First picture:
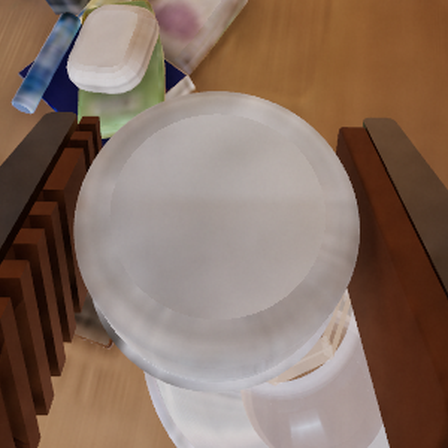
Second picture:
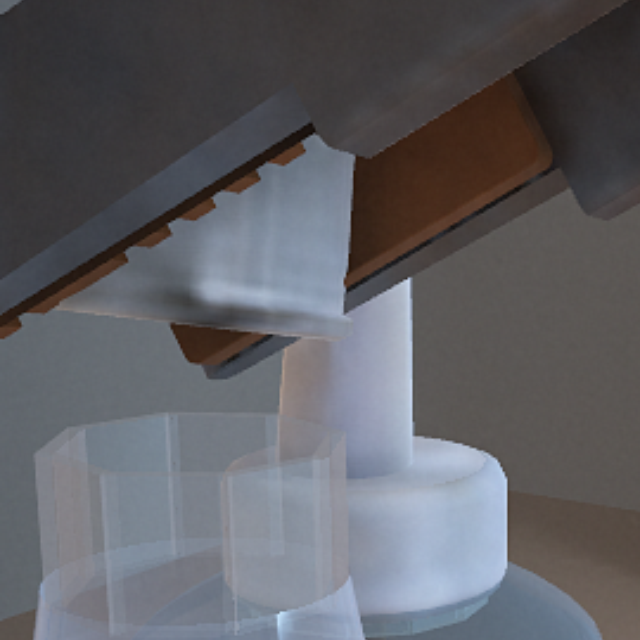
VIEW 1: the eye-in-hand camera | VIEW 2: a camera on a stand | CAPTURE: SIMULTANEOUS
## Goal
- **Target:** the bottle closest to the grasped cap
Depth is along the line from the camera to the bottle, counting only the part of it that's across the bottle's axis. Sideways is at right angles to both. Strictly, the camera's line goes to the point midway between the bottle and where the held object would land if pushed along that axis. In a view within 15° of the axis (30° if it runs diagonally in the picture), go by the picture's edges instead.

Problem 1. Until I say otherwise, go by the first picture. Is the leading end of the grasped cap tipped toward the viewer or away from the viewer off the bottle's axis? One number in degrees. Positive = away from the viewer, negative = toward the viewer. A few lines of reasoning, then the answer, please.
Leading end at (216, 255)
10 mm back along its center line: (217, 230)
If it were straight, that would be at (197, 228)
The difference has a component of 10.7 px toward the viewer
At about 8.71 px/mm, that's 10.7 / 8.71 = 1.2 mm
Its back end leans asin(1.2 / 10) = 7° that way, so its leading end points away from the viewer
Answer: 7
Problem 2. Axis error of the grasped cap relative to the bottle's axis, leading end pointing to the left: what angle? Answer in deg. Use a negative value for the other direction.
10
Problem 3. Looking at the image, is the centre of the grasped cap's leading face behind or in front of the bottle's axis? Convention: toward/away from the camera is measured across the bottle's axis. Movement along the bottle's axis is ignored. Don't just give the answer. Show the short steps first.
The first picture: leading end at (216, 255), bottle at (261, 279)
The second picture: leading end at (155, 319), bottle at (196, 442)
Let g be the gap along the axis, d the offset away from the first picture's camera, and s the offset to the right in the first picture
s ≈ -3.5 mm
In the first picture it looks 5.0 mm out along the axis: 0.27 g + 0.96 d + 0.08 s = 5.0
In the second picture it looks 10.0 mm out along the axis: 0.97 g + 0.02 d + 0.23 s = 10.0
Solving: g = 11.1 mm, d = 2.4 mm
Answer: behind
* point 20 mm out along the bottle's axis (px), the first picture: (238, 231)
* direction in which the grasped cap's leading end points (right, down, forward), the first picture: [-0.03, 0.48, 0.88]
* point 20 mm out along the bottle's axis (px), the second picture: (184, 203)
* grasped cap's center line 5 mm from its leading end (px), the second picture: (161, 257)
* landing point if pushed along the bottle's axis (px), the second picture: (162, 452)
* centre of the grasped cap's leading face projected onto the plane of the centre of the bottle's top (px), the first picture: (231, 278)
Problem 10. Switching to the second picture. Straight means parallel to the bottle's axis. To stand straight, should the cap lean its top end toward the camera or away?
toward
